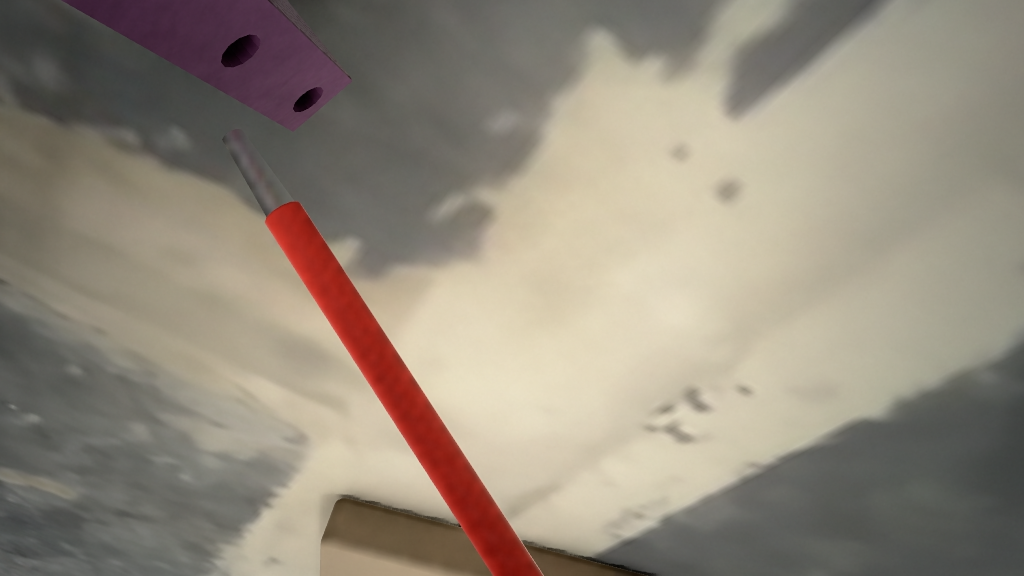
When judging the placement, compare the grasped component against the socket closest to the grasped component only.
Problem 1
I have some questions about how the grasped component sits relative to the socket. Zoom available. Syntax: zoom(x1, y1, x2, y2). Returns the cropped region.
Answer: zoom(30, 0, 460, 430)
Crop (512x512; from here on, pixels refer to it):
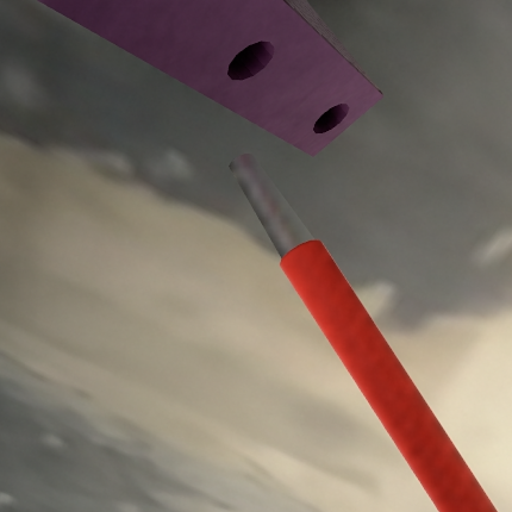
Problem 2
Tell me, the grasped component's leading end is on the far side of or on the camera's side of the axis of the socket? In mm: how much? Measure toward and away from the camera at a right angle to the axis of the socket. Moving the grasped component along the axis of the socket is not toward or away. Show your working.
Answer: Leading end at [240, 160], socket at [251, 61]
Gap along the axis ≈ 12.1 mm
Pushed straight in, it lands at [181, 88]
Its miss has a component of 19.0 px towards the camera
Scale that way ≈ 4.01 px/mm
Offset = 19.0 / 4.01 = 4.7 mm
So: 4.7 mm to the camera's side
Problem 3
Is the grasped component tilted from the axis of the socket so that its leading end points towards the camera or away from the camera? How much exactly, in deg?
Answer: 1° away
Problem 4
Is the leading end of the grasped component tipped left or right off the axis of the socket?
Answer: Right
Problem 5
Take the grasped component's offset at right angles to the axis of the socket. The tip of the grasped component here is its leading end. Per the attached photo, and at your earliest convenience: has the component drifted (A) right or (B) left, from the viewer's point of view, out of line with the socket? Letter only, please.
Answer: B
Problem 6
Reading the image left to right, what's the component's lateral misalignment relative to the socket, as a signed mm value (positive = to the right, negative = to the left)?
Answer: -9.1 mm
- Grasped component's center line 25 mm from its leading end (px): [347, 325]
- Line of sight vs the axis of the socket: 62°
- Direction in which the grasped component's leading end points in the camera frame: [-0.56, -0.83, 0.09]
